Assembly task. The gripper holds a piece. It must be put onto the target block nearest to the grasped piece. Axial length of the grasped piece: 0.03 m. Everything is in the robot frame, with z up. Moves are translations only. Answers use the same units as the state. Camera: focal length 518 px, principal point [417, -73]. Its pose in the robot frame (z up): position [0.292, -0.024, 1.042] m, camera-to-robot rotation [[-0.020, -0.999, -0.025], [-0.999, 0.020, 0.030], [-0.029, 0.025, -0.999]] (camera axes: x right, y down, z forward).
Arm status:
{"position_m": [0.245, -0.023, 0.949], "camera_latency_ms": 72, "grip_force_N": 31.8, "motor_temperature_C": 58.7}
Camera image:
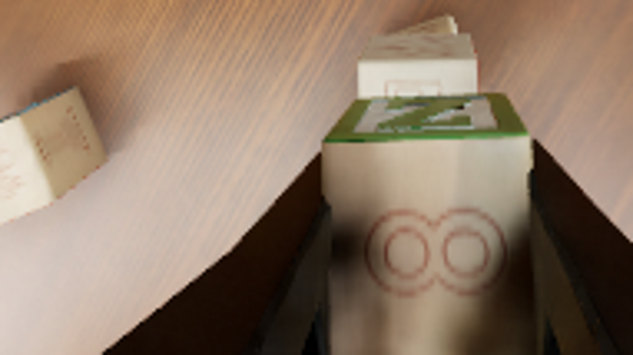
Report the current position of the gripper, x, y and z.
[0.245, -0.023, 0.949]
